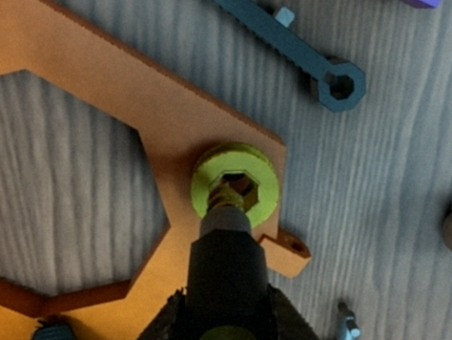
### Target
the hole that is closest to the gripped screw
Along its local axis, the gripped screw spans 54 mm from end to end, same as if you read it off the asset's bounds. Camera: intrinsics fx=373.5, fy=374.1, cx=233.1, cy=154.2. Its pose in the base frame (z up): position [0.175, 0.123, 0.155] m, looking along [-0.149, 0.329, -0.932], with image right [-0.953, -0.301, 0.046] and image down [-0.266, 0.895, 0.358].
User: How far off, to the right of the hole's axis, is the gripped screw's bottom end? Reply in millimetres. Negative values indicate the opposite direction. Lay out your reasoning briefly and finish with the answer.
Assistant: Leading end at (224,195), hole at (234,194)
Gap along the axis ≈ 12.0 mm
Pushed straight in, it lands at (224,180)
Its miss has a component of 9.8 px to the left
Scale that way ≈ 2.65 px/mm
Offset = 9.8 / 2.65 = 3.7 mm
So: -3.7

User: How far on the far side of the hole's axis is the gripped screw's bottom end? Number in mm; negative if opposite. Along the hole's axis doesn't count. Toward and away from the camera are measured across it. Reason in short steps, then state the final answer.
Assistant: Leading end at (224,195), hole at (234,194)
Gap along the axis ≈ 12.0 mm
Pushed straight in, it lands at (224,180)
Its miss has a component of 14.1 px nearer to the camera
Scale that way ≈ 2.39 px/mm
Offset = 14.1 / 2.39 = 5.9 mm
So: -5.9

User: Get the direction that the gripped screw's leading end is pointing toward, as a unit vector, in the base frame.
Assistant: [0.04, -0.18, -0.98]

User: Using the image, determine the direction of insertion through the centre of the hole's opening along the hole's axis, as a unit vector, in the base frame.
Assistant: [0.00, 0.00, -1.00]

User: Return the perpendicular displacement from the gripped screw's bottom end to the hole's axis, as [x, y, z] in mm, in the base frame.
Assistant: [-5.6, 4.2, 0.0]

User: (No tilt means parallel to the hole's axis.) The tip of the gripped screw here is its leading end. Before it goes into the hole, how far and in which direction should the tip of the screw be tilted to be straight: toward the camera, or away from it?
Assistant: 11° away from the camera

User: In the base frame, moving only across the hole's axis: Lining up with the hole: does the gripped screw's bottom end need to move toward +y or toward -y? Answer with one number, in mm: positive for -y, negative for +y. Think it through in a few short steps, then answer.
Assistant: Move to the right ≈ 3.7 mm, along [-0.93, -0.37, 0.00]
Move further from the camera ≈ 5.9 mm, along [-0.37, 0.93, 0.00]
y: 3.7 × -0.37 + 5.9 × 0.93 = 4.1 mm
So: -4.1
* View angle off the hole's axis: 27°
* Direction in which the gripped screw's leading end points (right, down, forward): [-0.03, -0.52, 0.85]
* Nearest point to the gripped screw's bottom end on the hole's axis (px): (236,209)
